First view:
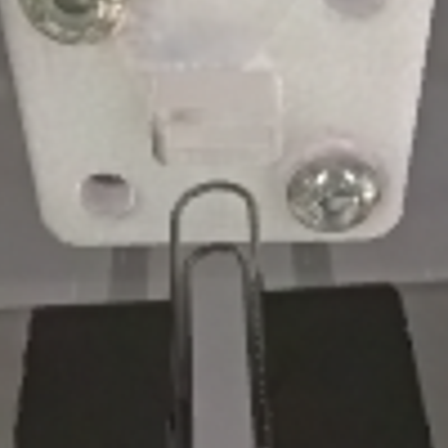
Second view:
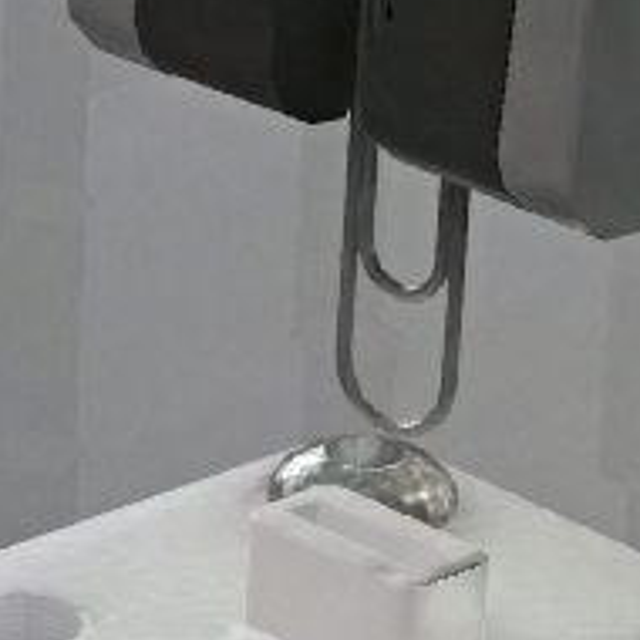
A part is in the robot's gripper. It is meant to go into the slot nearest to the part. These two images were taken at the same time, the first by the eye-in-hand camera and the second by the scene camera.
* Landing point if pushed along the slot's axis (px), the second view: x=386, y=534
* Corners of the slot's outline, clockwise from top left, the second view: x=287, y=509, x=317, y=498, x=450, y=559, x=419, y=570
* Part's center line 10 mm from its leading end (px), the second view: x=403, y=258
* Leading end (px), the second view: x=392, y=437
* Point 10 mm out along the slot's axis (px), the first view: x=218, y=209

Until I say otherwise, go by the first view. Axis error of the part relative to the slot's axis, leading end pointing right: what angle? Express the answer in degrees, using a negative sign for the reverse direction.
-1.1

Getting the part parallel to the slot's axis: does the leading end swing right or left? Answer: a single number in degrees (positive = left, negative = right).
-1.1

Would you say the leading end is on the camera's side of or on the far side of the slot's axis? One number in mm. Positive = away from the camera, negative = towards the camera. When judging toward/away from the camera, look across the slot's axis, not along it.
0.8
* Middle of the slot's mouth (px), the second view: x=368, y=534
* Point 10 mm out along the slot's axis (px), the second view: x=379, y=359
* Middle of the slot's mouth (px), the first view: x=217, y=137

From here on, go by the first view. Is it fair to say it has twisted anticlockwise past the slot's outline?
Yes

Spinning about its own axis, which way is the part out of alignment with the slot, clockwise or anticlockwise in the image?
It's out anticlockwise.

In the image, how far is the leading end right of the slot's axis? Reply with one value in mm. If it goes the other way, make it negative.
-0.5

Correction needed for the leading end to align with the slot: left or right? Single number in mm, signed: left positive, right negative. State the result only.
-0.5
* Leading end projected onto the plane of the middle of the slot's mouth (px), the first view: x=212, y=144
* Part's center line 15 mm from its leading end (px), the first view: x=217, y=311
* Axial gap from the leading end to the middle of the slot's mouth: 5.6 mm
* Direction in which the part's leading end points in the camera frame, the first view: [-0.04, -0.67, 0.74]

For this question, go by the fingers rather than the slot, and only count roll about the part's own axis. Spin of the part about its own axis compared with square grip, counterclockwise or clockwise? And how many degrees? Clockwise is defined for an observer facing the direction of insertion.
6.1° counterclockwise
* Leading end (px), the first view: x=212, y=182
